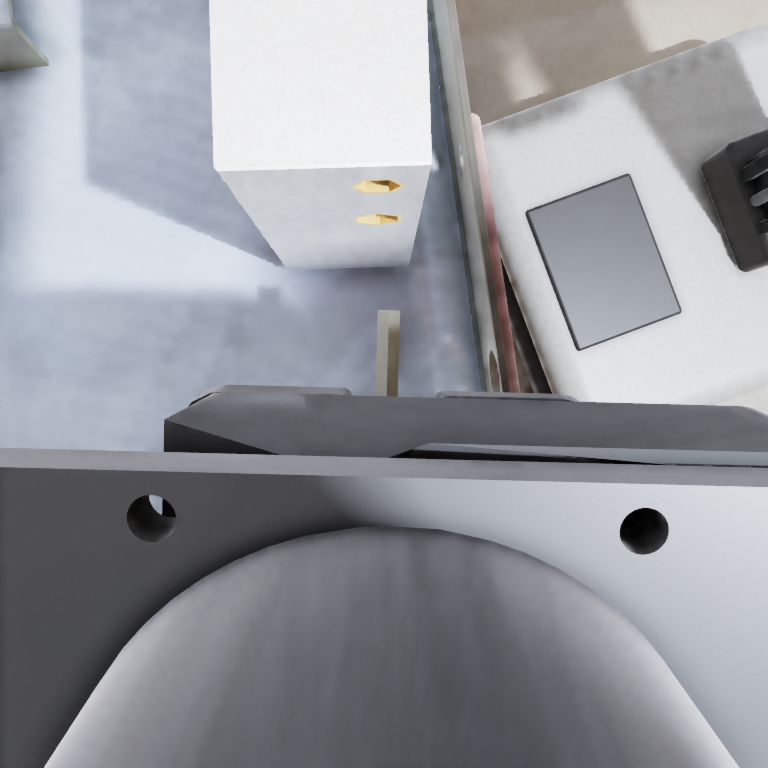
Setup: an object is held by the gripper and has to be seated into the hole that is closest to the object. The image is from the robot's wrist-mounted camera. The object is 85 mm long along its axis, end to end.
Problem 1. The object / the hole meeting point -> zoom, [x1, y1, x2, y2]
[260, 140, 590, 470]
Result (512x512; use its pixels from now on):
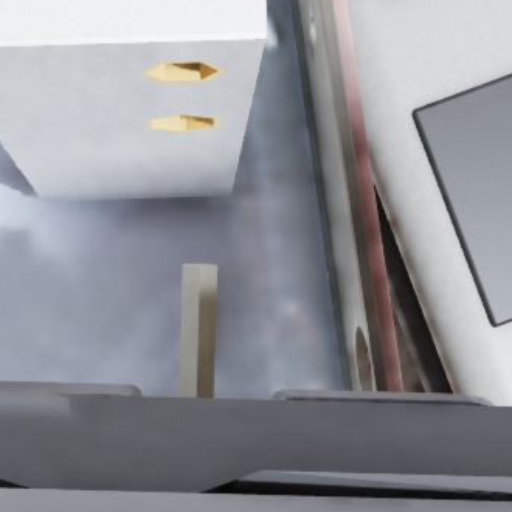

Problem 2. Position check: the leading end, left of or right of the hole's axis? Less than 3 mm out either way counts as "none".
none

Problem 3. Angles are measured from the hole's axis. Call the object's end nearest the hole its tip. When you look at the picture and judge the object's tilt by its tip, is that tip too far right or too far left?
The tip is too far right.

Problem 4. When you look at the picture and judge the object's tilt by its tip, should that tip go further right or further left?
The tip should go further left.

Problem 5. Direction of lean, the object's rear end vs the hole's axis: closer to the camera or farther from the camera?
Farther

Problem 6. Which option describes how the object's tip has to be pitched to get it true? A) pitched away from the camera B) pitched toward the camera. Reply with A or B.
A

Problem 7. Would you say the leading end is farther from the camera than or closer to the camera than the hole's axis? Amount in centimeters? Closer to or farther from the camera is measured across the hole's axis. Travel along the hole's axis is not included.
Closer, 0.17 cm

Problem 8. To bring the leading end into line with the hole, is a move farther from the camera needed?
Yes
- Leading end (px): [200, 265]
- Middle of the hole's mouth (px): [183, 123]
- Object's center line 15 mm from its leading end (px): [195, 374]
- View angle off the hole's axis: 76°
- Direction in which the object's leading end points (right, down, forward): [0.04, -0.98, -0.19]
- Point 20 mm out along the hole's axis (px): [187, 269]
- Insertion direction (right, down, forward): [-0.03, -1.00, 0.02]
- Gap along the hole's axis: 1.96 cm
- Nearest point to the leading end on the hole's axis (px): [187, 266]
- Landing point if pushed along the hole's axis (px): [195, 119]
